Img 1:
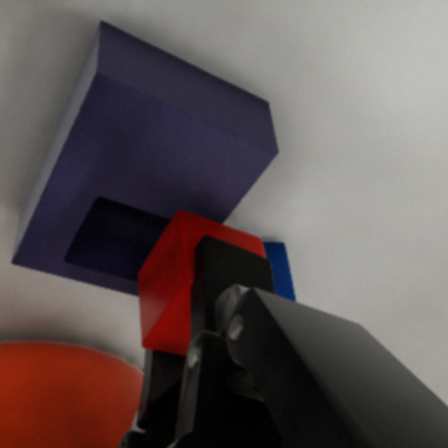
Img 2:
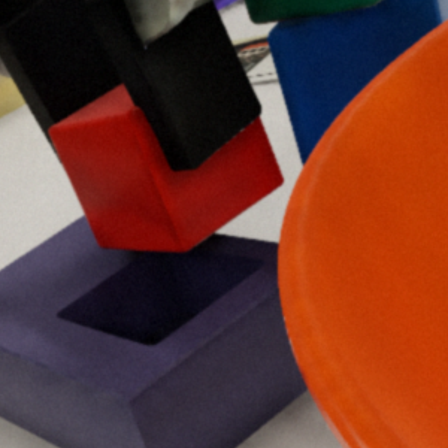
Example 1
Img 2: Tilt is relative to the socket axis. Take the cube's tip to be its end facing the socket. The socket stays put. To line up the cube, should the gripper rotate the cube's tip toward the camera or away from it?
Rotate the tip 5° away from the camera.

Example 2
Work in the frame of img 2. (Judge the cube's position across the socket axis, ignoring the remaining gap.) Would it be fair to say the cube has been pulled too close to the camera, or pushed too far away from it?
pushed

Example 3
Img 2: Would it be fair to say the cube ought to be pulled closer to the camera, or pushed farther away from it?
pulled

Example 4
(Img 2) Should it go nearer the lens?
Yes

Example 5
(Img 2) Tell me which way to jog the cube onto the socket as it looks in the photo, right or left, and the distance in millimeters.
Left, 10.7 millimeters

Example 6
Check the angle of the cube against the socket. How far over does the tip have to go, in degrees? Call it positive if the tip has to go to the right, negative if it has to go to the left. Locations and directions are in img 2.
-4°
